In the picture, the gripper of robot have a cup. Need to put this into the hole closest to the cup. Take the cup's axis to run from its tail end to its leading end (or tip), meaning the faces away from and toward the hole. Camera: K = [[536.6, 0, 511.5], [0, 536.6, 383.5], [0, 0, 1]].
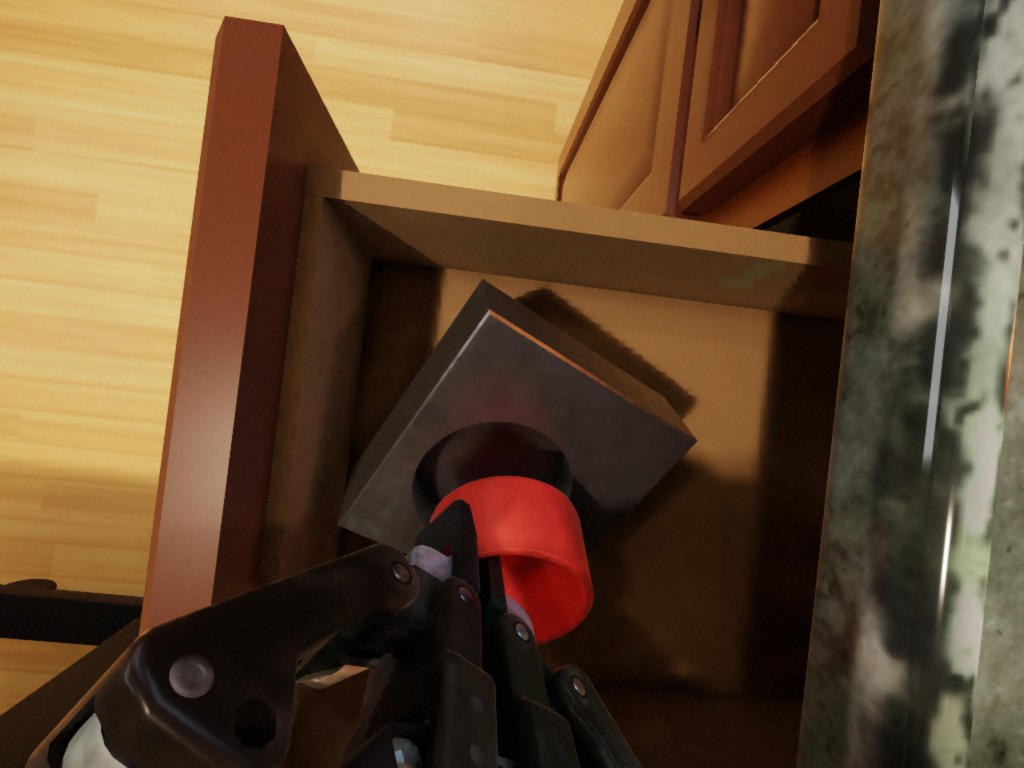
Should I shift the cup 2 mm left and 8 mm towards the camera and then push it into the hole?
No. Swing the cup's tail end 5 degrees right and 8 degrees towards the camera, pivoting on its leading end. Then make that move, and guide it straight in.
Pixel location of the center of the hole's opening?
[493, 490]
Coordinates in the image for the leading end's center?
[504, 523]
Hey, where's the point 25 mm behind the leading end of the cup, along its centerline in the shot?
[506, 587]
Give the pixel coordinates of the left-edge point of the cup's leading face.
[433, 528]
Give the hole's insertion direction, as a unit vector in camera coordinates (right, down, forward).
[-0.11, -0.45, 0.88]
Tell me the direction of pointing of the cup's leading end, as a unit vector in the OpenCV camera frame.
[-0.03, -0.59, 0.81]
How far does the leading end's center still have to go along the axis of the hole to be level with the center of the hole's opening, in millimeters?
9 mm
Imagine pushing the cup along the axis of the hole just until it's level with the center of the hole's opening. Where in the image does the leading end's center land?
[502, 505]
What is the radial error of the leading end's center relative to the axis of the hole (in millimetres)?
8 mm
